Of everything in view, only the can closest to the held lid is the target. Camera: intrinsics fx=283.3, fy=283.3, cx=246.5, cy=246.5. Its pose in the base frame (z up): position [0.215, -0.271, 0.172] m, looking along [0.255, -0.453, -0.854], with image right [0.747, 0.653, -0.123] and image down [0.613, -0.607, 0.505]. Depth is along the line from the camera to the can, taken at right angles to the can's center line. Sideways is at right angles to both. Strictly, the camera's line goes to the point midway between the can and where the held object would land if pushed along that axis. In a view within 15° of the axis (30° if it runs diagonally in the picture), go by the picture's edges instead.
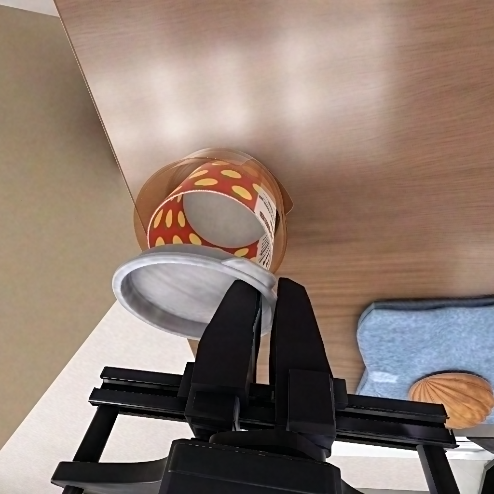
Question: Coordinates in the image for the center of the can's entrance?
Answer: [208, 250]
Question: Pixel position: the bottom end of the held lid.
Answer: [202, 289]
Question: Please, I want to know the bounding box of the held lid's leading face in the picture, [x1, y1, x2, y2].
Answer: [130, 242, 271, 321]
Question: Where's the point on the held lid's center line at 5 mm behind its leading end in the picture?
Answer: [199, 299]
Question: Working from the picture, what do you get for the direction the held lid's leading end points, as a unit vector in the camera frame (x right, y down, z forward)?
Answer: [0.11, -0.76, 0.64]
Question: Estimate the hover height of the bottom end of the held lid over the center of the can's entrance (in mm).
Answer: 24
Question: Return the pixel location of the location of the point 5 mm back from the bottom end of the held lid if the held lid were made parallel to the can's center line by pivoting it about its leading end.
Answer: [199, 297]
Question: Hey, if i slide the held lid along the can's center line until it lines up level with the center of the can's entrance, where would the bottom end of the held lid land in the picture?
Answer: [215, 258]
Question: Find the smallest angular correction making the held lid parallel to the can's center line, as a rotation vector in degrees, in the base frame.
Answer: [-14, -13, 0]
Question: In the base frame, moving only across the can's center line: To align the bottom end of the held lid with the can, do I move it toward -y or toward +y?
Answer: +y
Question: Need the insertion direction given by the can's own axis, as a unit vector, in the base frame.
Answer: [0.00, 0.00, -1.00]
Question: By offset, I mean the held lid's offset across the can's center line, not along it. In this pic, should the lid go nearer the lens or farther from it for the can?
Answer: Nearer
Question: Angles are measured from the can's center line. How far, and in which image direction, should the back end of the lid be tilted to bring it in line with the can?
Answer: 8° to the left
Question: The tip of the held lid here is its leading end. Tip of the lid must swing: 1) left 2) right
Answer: 2
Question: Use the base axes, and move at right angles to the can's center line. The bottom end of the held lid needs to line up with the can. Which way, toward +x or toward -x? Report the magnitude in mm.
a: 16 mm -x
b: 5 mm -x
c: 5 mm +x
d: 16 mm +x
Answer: b
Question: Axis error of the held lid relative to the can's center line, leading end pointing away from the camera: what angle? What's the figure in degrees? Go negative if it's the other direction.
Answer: -17
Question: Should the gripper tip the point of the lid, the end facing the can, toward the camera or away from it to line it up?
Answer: Away from it
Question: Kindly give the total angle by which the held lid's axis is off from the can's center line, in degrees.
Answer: 19
